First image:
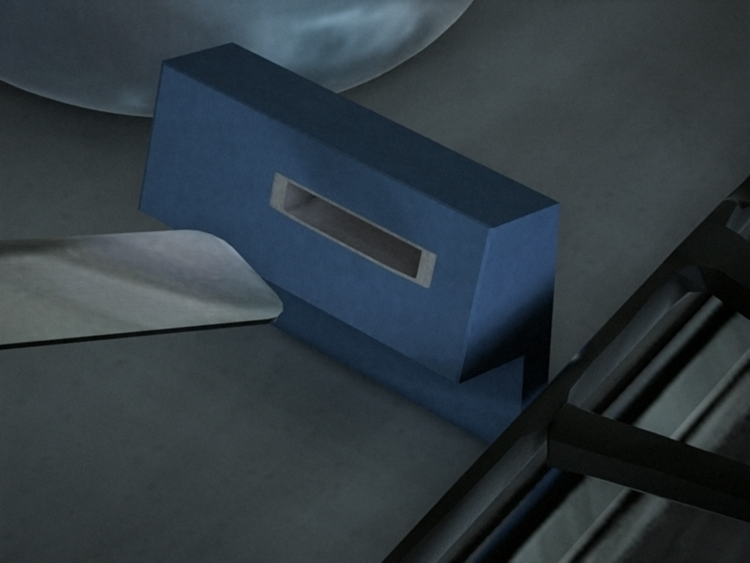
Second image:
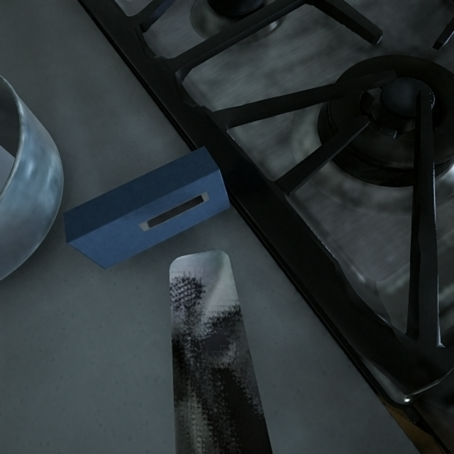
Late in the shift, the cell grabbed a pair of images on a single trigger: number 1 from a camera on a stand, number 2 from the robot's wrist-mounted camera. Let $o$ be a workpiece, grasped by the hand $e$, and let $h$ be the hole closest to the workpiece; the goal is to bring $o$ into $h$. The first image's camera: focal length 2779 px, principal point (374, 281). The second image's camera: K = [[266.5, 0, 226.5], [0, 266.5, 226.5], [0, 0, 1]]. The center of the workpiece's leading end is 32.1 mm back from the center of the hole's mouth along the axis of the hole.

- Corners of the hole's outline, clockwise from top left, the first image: (287, 181), (422, 250), (415, 281), (282, 210)
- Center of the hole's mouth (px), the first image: (350, 230)
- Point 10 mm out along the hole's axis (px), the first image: (319, 241)
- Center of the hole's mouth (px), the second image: (175, 211)
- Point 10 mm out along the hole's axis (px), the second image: (180, 224)
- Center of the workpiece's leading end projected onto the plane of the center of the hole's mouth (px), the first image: (358, 236)

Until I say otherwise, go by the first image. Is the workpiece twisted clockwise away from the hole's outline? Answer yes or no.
Yes

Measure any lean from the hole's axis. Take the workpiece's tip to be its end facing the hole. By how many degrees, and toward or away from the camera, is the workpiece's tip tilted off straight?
8.6 degrees, toward the camera.

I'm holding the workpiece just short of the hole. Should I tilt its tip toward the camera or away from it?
Away from the camera.
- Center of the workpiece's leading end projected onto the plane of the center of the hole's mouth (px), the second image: (178, 210)
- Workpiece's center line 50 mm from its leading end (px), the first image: (33, 294)

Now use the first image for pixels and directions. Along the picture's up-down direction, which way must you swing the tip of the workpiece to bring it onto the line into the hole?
Upward

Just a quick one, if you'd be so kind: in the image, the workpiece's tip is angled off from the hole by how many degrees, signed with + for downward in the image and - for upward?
+11.5°
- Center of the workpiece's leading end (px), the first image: (254, 273)

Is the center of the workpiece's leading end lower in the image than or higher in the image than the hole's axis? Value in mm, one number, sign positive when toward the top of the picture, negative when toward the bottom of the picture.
-1.6

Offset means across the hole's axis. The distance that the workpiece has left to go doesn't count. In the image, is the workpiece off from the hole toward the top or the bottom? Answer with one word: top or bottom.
bottom
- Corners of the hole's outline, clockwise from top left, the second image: (144, 222), (201, 194), (204, 201), (149, 228)
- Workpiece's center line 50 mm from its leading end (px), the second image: (211, 358)

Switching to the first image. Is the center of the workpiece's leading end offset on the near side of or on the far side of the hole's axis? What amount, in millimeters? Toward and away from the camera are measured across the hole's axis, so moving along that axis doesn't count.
Near side, 1.4 mm
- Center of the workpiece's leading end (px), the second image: (198, 253)

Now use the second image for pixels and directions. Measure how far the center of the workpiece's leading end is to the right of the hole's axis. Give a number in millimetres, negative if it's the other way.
+2.1
